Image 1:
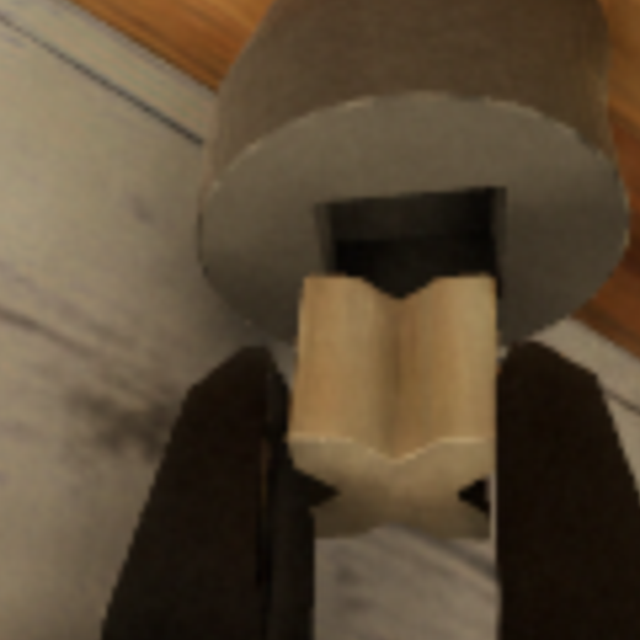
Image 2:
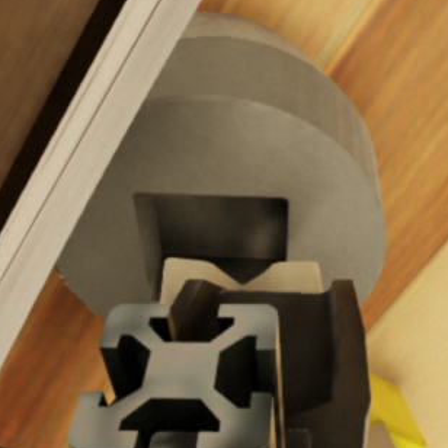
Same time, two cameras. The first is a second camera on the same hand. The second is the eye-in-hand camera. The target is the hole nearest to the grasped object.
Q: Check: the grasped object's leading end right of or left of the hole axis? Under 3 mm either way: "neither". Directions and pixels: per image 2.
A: right
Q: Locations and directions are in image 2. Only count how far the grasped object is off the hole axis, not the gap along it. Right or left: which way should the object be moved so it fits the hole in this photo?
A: left
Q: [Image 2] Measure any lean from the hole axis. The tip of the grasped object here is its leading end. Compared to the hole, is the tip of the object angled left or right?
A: Left.
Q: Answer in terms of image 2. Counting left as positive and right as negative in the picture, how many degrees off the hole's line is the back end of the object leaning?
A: -5°
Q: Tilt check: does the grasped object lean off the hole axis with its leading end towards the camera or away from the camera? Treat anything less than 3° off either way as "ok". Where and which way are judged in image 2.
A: away
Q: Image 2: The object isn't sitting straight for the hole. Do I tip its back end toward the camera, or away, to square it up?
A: Away
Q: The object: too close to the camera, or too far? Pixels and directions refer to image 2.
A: Too close
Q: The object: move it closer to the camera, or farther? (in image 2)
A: Farther
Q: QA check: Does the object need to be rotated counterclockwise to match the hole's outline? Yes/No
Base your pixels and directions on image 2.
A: Yes
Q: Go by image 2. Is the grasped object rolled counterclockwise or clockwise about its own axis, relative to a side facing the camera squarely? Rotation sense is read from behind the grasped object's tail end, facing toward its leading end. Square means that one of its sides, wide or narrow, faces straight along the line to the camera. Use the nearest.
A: clockwise
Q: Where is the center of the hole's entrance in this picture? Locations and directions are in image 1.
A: (413, 253)
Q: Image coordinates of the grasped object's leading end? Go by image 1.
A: (398, 332)
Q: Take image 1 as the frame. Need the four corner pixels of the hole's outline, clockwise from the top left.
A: (310, 201), (506, 185), (503, 299), (333, 312)
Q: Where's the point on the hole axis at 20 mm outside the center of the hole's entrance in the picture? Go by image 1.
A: (421, 365)
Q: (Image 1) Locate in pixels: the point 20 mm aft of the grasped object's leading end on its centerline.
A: (395, 461)
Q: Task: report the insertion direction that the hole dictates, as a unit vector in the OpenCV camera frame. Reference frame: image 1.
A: [-0.03, -0.77, 0.64]
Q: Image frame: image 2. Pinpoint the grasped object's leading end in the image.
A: (240, 313)
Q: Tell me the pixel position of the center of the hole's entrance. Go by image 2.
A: (215, 253)
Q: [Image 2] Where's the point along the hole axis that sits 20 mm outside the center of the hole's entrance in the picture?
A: (204, 331)
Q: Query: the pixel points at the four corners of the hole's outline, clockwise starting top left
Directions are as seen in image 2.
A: (132, 192), (290, 197), (285, 305), (150, 301)
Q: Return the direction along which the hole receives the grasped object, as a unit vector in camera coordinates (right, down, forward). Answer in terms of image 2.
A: [0.02, -0.71, 0.70]
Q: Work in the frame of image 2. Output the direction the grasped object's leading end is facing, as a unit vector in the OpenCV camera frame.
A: [-0.06, -0.67, 0.74]
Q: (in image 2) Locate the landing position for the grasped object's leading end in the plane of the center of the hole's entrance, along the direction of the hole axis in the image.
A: (246, 244)
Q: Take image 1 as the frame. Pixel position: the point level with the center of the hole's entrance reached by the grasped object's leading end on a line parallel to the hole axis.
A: (393, 229)
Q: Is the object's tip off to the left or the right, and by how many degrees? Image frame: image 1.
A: The right, 4°
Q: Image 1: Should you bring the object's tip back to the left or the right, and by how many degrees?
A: The left, 4°
